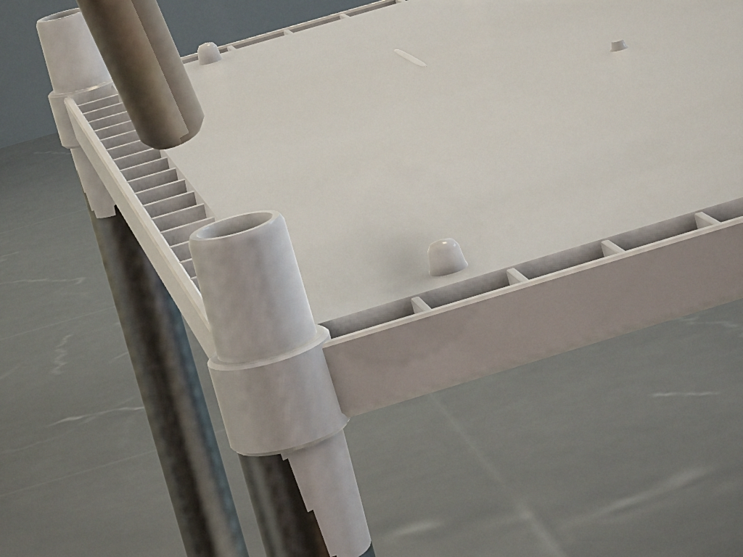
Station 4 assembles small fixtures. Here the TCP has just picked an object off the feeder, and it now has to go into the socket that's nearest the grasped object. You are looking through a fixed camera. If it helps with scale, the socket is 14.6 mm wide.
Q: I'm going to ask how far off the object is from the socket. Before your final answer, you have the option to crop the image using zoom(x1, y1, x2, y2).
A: zoom(20, 0, 350, 330)
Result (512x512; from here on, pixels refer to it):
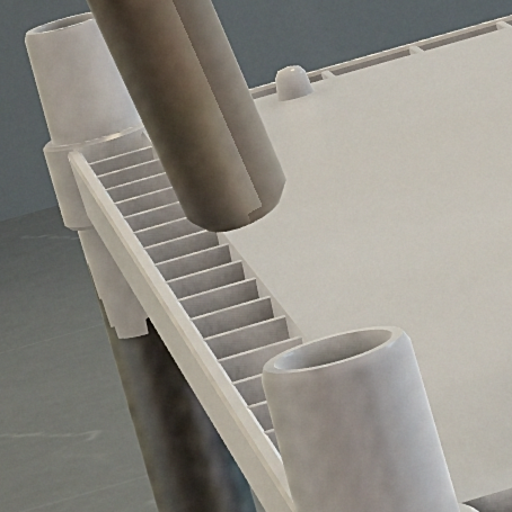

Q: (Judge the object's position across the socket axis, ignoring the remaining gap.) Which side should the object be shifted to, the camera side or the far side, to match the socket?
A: The camera side, 4.6 mm.

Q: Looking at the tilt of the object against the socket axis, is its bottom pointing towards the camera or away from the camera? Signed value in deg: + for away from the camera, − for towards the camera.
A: 11

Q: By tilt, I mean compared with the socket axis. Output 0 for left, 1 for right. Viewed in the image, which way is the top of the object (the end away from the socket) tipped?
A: 0
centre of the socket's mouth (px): (333, 349)
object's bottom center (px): (242, 213)
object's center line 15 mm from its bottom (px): (199, 112)
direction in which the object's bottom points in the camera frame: [0.33, 0.84, 0.42]

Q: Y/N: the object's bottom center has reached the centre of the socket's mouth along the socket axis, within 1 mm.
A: no
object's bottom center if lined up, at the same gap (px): (293, 205)
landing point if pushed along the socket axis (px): (281, 355)
